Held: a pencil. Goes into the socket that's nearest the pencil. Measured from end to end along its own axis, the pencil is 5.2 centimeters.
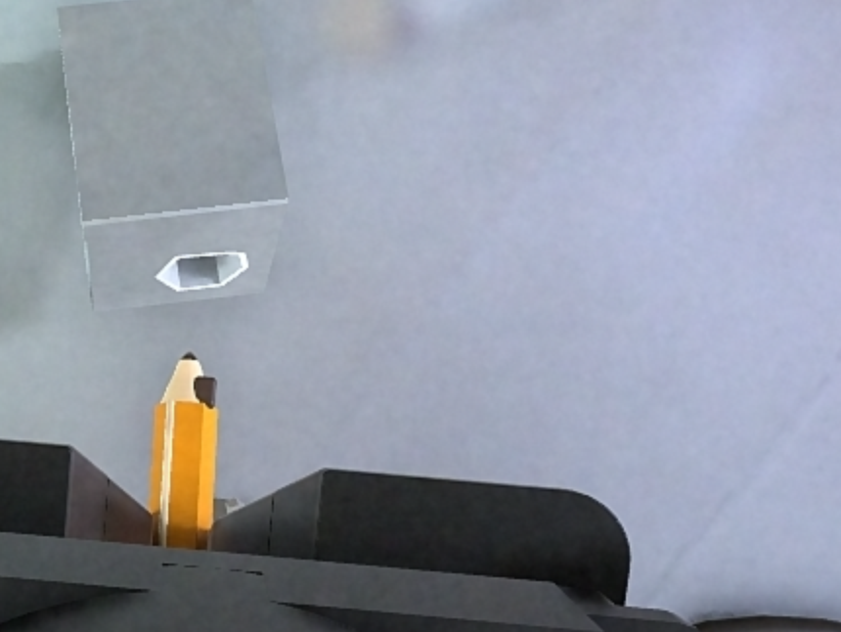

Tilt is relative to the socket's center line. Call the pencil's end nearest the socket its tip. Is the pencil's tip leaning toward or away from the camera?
It's leaning toward the camera.
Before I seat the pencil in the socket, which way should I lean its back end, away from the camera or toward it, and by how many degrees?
Toward the camera, by 4 degrees.
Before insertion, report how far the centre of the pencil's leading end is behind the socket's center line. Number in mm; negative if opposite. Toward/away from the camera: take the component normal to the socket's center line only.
4
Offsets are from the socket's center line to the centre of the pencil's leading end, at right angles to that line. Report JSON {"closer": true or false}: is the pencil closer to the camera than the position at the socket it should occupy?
{"closer": false}
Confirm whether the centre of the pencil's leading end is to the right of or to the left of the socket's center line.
left
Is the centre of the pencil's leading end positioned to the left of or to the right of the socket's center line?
left
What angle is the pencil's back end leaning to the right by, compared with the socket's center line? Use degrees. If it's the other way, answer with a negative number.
-11
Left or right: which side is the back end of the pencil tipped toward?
Left
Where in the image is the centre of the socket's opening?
(202, 270)
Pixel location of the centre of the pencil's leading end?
(190, 346)
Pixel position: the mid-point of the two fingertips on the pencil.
(185, 551)
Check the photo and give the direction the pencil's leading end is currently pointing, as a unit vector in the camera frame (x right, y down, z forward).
[0.07, -0.97, 0.22]
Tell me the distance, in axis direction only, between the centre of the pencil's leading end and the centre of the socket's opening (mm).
11
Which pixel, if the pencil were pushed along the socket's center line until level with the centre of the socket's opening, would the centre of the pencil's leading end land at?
(181, 284)
